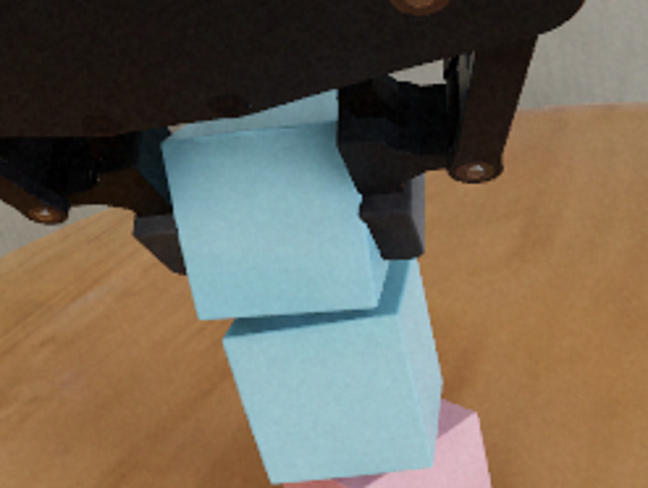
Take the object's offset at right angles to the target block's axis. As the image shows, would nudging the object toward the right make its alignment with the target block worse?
No
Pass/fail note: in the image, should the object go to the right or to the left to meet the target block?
To the right
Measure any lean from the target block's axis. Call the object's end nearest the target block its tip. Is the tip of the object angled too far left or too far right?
Too far left
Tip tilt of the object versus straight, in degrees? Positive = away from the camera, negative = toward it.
+2°
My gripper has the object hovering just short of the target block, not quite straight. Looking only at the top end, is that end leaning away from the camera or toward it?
Toward the camera.
